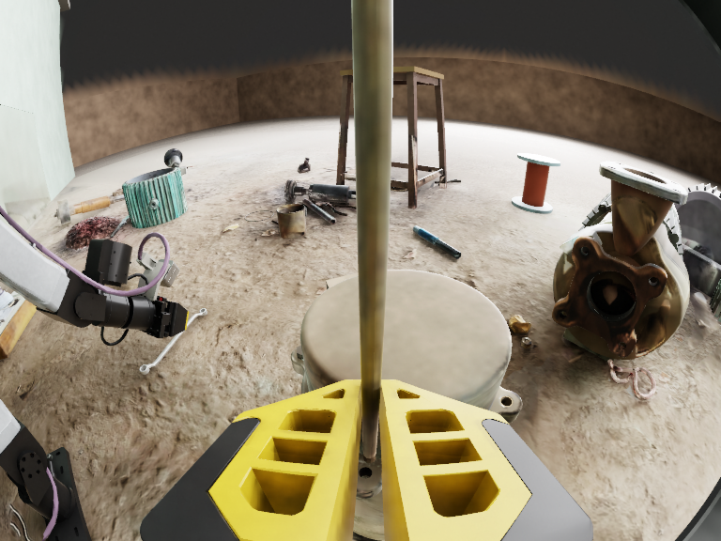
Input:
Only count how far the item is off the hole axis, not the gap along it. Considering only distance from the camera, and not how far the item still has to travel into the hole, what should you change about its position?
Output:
Move it closer to the camera
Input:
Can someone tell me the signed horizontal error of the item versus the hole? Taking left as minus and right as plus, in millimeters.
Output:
+1.8 mm
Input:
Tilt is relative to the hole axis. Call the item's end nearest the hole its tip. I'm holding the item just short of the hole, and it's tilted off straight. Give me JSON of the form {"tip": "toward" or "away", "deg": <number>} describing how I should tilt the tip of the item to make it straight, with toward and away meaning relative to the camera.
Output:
{"tip": "toward", "deg": 8}
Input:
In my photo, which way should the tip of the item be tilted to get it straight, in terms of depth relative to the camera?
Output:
Toward the camera
